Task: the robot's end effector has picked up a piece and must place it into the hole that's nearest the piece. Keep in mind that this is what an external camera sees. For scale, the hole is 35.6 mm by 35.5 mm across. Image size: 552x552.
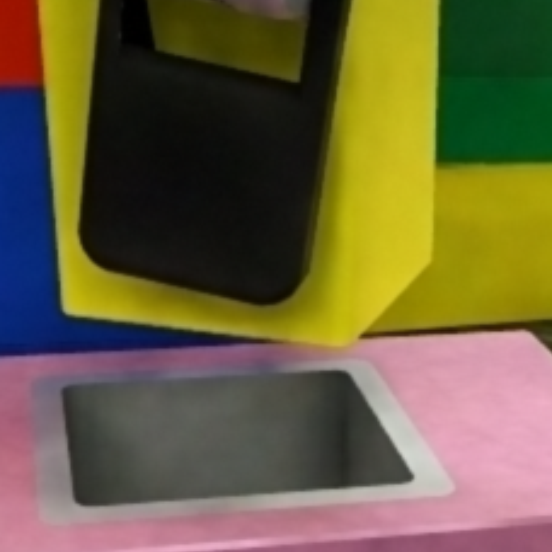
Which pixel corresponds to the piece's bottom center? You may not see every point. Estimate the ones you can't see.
(256, 285)
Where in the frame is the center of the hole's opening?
(226, 430)
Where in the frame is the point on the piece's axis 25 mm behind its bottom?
(251, 51)
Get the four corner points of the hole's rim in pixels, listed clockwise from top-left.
(60, 385), (346, 369), (418, 482), (74, 508)
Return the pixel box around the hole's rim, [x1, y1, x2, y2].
[60, 369, 418, 508]
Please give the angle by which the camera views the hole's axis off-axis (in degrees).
67.8°
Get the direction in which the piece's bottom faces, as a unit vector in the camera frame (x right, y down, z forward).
[-0.01, 0.91, 0.42]
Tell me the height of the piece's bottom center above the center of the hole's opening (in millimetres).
17 mm
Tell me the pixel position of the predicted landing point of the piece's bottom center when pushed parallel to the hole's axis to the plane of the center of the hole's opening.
(257, 429)
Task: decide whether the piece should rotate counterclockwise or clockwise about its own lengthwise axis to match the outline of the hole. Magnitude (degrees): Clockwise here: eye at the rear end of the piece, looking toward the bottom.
counterclockwise, 30.7°
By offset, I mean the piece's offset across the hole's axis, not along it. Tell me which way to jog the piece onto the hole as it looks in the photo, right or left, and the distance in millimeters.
Left, 3 millimeters
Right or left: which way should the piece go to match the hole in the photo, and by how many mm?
Left, 3 mm
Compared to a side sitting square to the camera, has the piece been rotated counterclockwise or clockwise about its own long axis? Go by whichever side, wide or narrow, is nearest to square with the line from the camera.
clockwise
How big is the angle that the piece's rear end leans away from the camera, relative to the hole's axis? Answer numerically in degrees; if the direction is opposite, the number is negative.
-1.5
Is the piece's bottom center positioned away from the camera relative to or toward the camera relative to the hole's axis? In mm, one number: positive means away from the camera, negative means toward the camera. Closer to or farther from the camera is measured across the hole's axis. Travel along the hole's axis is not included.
0
